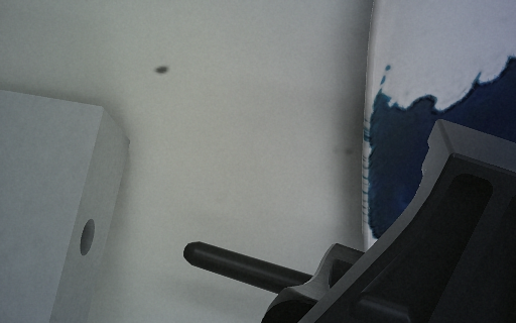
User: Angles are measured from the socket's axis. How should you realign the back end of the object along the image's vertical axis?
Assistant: Tilt it up

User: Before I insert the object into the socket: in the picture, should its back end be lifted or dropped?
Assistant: Lifted

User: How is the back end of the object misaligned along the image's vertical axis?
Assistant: Tilted down

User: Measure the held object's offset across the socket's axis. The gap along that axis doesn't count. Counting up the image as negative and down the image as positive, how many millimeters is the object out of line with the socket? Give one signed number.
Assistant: -2 mm

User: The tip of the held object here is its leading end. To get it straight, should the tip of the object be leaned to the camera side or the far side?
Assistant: Lean it 5° to the far side.

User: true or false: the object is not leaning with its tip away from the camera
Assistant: true
